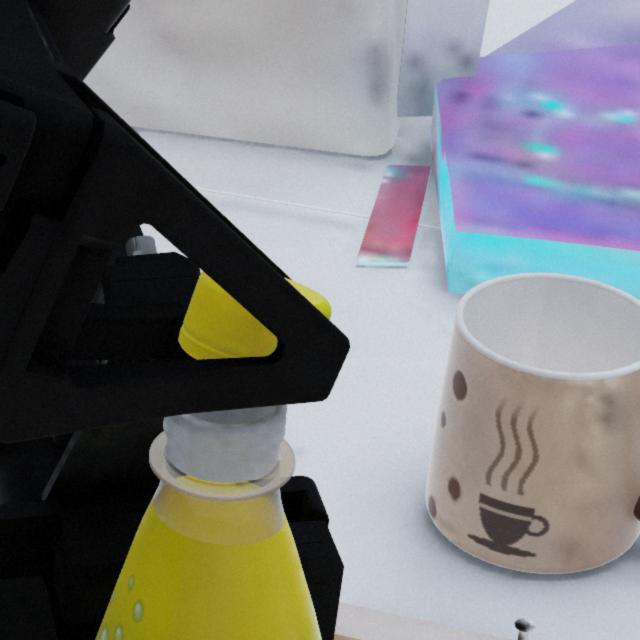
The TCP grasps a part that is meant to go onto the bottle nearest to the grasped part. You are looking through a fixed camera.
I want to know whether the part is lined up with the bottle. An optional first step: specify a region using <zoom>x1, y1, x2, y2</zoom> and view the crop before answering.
<zoom>90, 230, 360, 500</zoom>
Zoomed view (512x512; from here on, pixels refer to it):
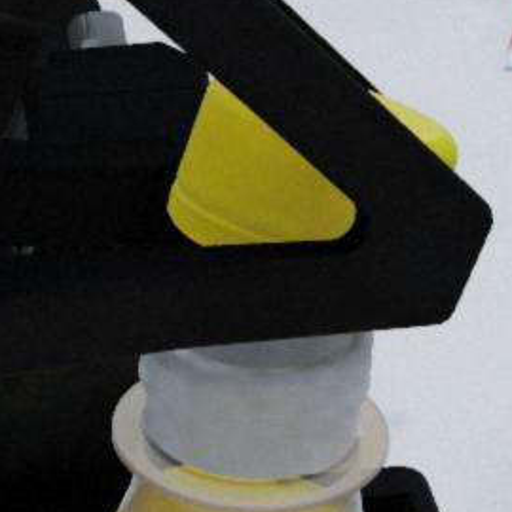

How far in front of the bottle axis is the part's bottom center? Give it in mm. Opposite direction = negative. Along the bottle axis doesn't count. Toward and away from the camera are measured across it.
-4.4

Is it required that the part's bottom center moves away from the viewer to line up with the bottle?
No

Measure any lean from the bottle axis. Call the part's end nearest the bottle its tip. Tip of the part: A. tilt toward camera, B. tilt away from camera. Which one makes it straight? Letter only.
B

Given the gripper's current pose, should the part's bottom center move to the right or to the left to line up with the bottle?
Left

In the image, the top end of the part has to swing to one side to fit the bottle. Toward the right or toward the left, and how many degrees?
Toward the left, 12°

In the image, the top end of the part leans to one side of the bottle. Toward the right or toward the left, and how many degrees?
Toward the right, 12°
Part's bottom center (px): [295, 249]
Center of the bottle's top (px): [258, 315]
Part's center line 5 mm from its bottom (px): [307, 209]
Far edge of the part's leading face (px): [289, 215]
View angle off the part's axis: 76 deg
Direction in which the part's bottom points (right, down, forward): [-0.28, 0.93, 0.21]
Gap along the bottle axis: 6.5 mm
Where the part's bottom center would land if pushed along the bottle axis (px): [291, 298]
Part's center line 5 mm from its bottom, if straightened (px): [297, 212]
